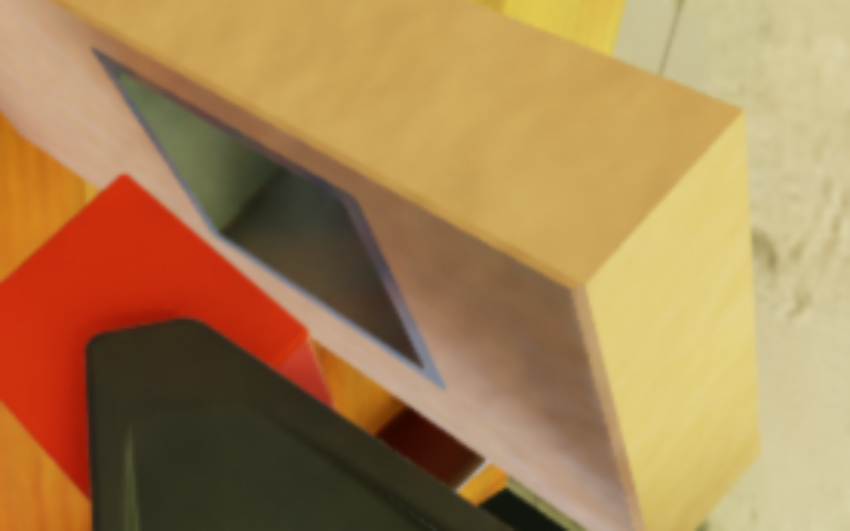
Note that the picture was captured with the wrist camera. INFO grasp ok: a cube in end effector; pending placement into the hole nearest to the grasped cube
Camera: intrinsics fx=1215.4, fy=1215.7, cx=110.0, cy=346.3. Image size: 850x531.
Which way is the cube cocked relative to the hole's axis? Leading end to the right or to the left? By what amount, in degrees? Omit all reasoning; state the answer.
right, 5°
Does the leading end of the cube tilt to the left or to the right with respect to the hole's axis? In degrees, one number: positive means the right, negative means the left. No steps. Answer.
+5
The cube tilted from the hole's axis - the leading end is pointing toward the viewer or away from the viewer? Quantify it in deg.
away, 1°
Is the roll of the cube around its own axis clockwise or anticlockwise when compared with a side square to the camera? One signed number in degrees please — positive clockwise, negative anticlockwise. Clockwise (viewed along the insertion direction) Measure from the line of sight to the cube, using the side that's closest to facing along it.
-29
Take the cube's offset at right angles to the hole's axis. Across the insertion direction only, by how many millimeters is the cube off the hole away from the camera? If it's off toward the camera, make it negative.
+7.6 mm
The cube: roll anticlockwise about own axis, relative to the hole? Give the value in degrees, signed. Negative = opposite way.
-8
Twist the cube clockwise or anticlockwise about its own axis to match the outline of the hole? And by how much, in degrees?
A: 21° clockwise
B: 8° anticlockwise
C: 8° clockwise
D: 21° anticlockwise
B
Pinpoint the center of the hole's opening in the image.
[270, 220]
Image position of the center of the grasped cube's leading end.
[240, 306]
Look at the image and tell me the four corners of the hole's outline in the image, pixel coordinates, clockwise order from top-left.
[110, 66], [343, 201], [426, 371], [219, 234]
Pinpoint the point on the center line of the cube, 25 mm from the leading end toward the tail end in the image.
[81, 450]
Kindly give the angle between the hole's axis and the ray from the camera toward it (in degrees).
76°
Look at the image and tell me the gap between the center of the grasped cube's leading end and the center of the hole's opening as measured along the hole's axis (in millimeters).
8.0 mm
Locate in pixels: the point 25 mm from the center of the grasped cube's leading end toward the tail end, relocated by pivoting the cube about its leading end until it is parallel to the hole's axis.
[93, 463]
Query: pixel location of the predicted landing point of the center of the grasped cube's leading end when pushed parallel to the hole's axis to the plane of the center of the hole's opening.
[286, 257]
